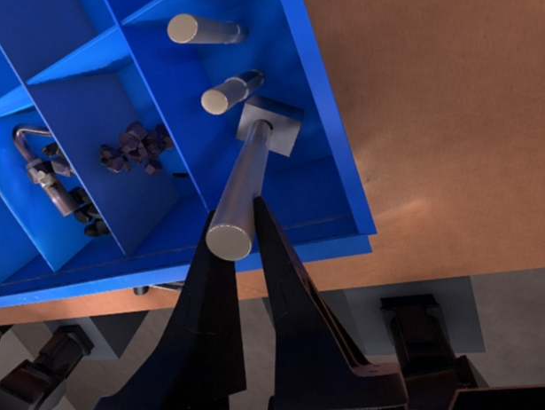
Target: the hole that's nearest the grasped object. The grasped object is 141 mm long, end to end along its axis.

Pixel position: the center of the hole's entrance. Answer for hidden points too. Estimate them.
[262, 129]
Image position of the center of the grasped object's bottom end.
[260, 129]
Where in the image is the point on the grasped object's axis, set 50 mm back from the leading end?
[253, 152]
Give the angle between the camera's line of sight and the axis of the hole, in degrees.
19.2 degrees
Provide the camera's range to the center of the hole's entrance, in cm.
25.4 cm
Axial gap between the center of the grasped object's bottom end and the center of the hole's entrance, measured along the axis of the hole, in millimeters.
Hard to tell at this size: probably 5 to 32 mm. A closer look would help.
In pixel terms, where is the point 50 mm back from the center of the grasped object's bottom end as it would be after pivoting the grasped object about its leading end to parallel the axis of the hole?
[247, 150]
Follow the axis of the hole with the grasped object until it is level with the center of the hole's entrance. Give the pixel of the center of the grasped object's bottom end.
[263, 124]
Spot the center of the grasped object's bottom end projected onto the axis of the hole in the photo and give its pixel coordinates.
[259, 134]
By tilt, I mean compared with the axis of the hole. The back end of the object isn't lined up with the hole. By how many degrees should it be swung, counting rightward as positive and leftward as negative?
-5.3°
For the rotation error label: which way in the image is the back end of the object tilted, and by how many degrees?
Right, 5.3°
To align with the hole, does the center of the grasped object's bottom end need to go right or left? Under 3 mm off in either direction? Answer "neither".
neither
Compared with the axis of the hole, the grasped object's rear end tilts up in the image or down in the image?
Down
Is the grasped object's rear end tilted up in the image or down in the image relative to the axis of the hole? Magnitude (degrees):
Down, 1.6 degrees
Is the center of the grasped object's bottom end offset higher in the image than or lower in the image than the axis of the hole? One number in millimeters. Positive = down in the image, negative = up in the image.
-4.3
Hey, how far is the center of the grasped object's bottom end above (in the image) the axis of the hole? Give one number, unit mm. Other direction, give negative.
+4.3
